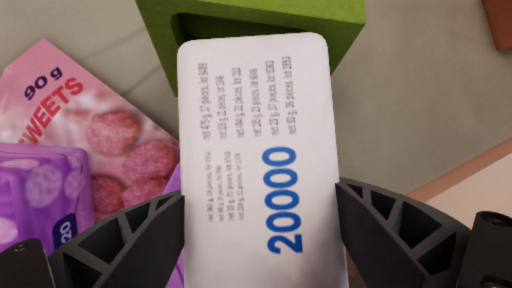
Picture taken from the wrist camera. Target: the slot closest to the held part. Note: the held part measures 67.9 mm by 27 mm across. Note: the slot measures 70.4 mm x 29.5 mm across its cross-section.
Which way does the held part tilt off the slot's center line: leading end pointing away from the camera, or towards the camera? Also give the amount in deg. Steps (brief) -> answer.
If it were straight, the held part would be seen about 51° from end-on
It's seen about 64° from end-on
Its tail end leans 64 - 51 = 13° away from the camera, so its leading end points towards the camera
=> 13° towards

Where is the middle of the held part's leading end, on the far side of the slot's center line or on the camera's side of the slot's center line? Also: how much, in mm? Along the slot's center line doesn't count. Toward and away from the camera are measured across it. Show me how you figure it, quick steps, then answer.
Leading end at [251, 44], slot at [241, 42]
Gap along the axis ≈ 8.4 mm
Pushed straight in, it lands at [253, 29]
Its miss has a component of 13.8 px towards the camera
Scale that way ≈ 1.4 px/mm
Offset = 13.8 / 1.4 = 9.9 mm
=> 9.9 mm to the camera's side

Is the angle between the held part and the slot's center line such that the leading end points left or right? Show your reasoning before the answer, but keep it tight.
Leading end at [251, 44]
50 mm back along its center line: [257, 148]
If it were straight, that would be at [241, 143]
The difference has a component of 18.4 px right
At about 2.29 px/mm, that's 18.4 / 2.29 = 8.0 mm
Its tail end leans asin(8.0 / 50) = 9° that way, so its leading end points left
=> left

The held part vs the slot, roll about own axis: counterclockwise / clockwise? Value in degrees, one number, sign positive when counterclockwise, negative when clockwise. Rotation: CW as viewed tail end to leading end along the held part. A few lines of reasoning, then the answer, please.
Across its leading end, its midline runs from [188, 48] to [315, 39]
Matched to the slot, that would run from [186, 44] to [313, 43]
So it's rolled about 7° counterclockwise
=> 7
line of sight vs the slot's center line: 51°
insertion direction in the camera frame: [0.08, -0.94, 0.32]
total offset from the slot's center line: 11.0 mm
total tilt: 15°
